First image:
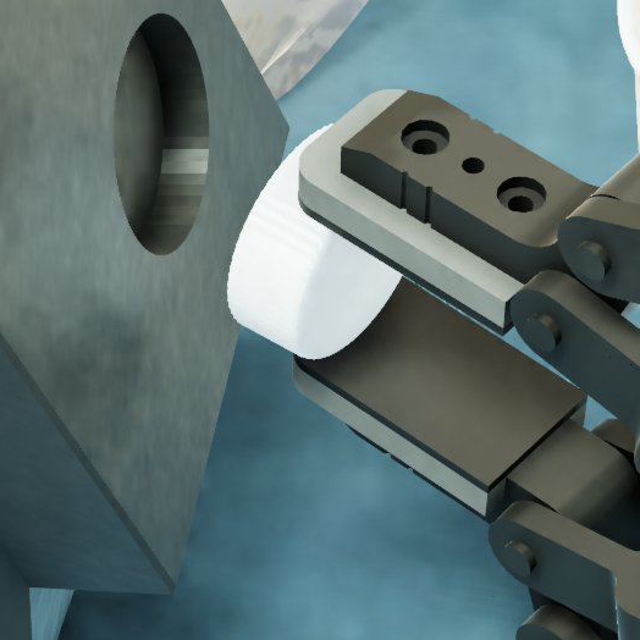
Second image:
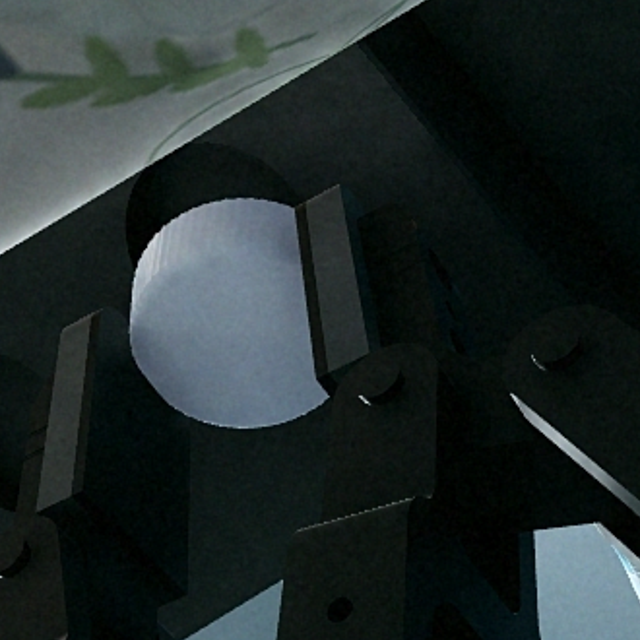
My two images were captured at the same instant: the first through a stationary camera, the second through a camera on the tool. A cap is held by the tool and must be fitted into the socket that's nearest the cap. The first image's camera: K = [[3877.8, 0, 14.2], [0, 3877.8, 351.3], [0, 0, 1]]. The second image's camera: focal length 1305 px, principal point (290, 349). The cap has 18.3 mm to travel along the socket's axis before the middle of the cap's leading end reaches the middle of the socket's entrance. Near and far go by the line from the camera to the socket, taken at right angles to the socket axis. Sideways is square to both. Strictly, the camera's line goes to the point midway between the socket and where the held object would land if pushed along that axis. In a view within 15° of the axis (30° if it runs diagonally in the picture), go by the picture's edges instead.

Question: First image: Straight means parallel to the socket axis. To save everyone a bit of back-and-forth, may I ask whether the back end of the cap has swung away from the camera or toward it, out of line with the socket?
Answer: Toward
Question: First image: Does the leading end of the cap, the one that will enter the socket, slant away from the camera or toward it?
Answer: away
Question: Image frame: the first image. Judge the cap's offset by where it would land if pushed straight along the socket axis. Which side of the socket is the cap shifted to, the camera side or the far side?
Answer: The far side, 4.3 mm.
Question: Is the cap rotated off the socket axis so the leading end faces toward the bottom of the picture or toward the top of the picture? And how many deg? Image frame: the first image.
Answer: 26.0 degrees up
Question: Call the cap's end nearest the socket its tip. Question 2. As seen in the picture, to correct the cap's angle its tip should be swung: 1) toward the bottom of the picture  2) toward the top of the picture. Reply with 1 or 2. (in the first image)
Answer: 1
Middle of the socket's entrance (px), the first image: (162, 134)
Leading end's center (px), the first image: (295, 224)
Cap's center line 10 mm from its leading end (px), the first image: (353, 256)
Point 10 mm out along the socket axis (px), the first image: (228, 134)
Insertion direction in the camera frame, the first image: [-0.90, -0.02, 0.43]
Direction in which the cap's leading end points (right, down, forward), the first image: [-0.77, -0.46, 0.44]
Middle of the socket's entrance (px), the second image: (219, 247)
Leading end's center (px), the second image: (245, 294)
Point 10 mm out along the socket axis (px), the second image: (190, 269)
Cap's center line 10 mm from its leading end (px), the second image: (244, 335)
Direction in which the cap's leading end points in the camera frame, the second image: [-0.02, -0.59, 0.81]
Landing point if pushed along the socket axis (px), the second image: (295, 250)
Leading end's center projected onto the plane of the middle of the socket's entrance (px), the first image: (174, 223)
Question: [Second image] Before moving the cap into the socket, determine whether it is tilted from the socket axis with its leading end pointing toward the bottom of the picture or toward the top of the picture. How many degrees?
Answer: 24.2 degrees up
